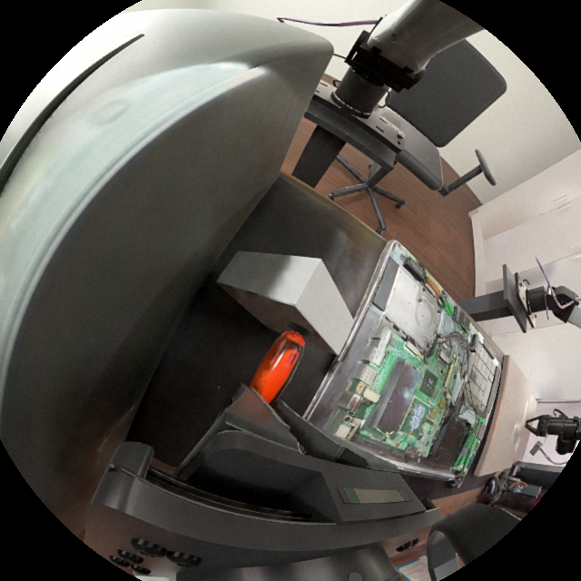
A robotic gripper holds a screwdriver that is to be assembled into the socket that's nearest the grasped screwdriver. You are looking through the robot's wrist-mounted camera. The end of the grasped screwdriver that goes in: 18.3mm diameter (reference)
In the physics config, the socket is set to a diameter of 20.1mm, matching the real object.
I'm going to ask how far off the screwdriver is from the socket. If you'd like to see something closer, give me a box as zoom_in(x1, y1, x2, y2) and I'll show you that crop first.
zoom_in(260, 290, 380, 410)
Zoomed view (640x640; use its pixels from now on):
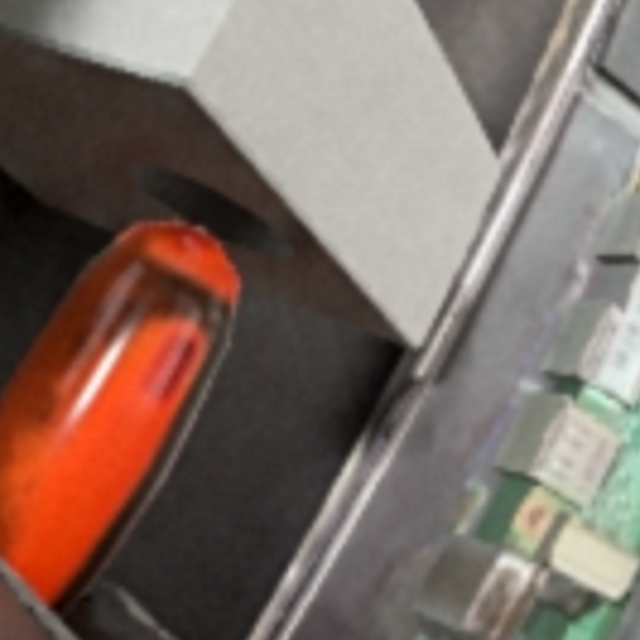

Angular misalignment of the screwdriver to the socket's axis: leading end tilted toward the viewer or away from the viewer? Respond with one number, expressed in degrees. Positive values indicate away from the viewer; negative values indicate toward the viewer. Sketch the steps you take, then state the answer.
If it were straight, the screwdriver would be seen about 79° from end-on
It's seen about 79° from end-on
Its rear end leans 79 - 79 = 0°
Final answer: 0
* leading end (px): x=197, y=233
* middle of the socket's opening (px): x=210, y=211
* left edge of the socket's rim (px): x=128, y=167
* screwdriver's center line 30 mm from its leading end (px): x=63, y=473
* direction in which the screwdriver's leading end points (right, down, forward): [0.48, -0.81, 0.33]
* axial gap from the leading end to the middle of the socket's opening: 2.3 mm
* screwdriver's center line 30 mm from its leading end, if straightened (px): x=62, y=473
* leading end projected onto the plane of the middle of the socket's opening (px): x=207, y=215
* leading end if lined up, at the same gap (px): x=200, y=230
